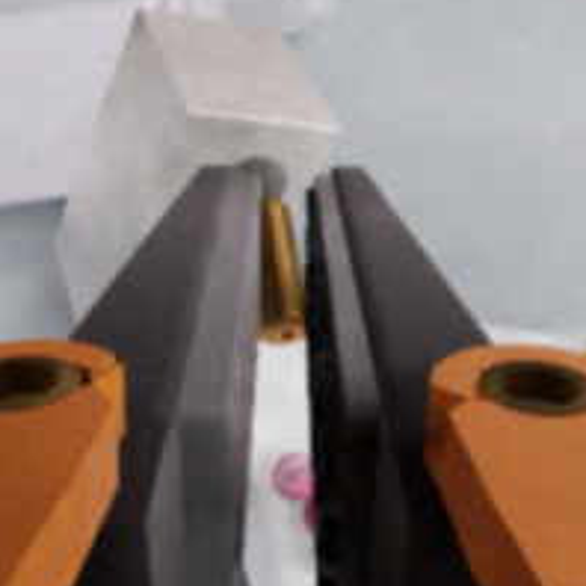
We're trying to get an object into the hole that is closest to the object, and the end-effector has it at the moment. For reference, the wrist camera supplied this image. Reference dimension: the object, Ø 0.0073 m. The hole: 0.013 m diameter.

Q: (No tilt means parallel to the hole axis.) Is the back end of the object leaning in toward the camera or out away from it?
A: away
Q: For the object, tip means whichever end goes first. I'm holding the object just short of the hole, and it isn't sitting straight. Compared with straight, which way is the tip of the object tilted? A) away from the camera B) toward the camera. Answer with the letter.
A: B
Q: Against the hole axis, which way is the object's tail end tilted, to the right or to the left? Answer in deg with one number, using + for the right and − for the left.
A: -14
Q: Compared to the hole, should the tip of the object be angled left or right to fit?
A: Left.
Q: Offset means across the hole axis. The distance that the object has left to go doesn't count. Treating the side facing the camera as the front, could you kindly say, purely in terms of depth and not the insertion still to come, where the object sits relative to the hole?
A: In front of it
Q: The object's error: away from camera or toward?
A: Toward the camera.
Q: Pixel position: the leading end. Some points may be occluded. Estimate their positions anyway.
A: (262, 210)
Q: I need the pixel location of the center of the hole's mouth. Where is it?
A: (246, 190)
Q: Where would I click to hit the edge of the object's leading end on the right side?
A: (288, 203)
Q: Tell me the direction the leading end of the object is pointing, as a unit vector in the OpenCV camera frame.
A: [-0.15, -0.89, 0.43]
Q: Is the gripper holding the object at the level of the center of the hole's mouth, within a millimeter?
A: No
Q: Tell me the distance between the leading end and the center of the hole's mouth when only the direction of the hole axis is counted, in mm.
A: 10
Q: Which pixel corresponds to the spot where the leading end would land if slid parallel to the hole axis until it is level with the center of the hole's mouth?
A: (240, 165)
